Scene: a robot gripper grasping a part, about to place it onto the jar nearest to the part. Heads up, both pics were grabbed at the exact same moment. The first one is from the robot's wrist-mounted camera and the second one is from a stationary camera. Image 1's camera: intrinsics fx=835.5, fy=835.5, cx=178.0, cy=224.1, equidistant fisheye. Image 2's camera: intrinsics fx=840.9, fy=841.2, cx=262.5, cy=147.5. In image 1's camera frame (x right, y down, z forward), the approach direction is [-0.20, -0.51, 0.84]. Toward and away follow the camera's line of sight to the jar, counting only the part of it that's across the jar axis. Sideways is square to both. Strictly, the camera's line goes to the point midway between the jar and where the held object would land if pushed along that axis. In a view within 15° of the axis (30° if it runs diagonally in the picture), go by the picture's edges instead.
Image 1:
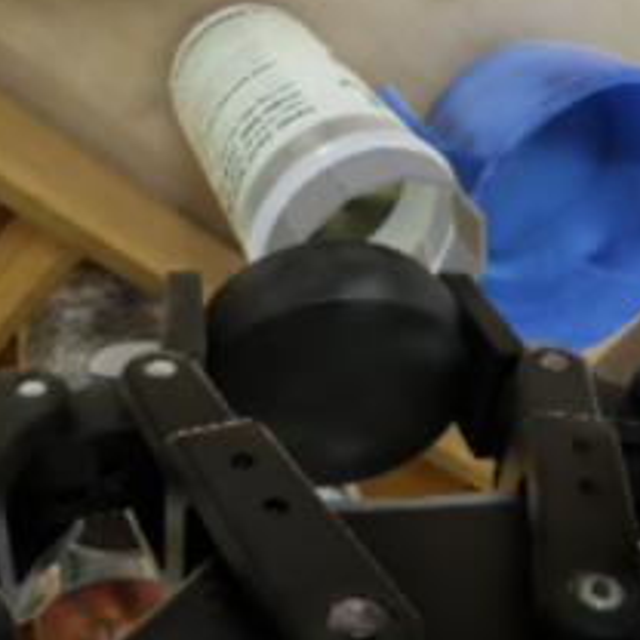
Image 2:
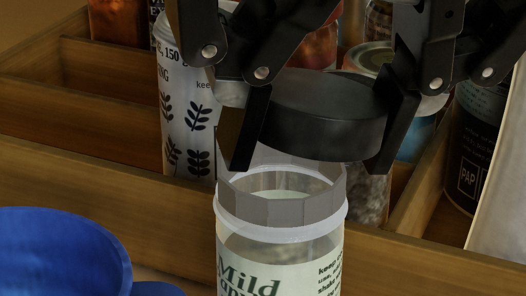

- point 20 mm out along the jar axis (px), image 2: (282, 114)
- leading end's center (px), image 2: (309, 131)
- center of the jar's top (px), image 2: (281, 165)
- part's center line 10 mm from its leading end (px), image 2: (315, 105)

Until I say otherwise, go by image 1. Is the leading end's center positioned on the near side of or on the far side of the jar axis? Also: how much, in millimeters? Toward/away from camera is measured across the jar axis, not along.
1 mm to the far side

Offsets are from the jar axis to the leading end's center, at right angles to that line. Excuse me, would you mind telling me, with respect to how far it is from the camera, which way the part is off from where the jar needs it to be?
Too far from the camera
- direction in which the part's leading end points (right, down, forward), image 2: [-0.17, 0.91, 0.38]
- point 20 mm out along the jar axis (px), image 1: (432, 339)
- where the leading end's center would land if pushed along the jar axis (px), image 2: (309, 144)

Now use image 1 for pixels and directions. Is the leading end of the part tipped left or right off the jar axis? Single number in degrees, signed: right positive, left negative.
12
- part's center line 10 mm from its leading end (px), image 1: (330, 383)
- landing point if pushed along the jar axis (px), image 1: (314, 329)
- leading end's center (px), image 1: (323, 346)
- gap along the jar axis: 5 mm
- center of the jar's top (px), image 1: (388, 276)
